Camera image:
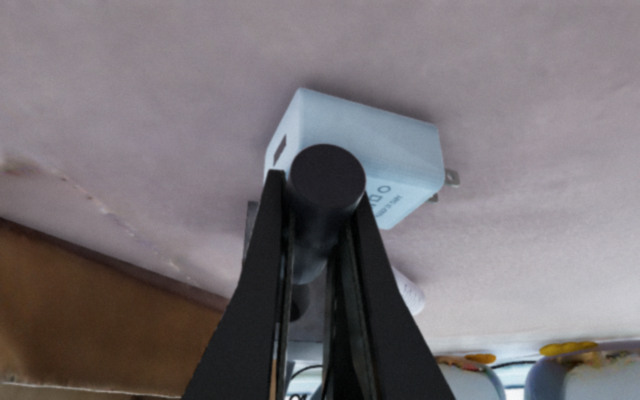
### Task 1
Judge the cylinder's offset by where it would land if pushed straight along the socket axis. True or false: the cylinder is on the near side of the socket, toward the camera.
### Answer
False
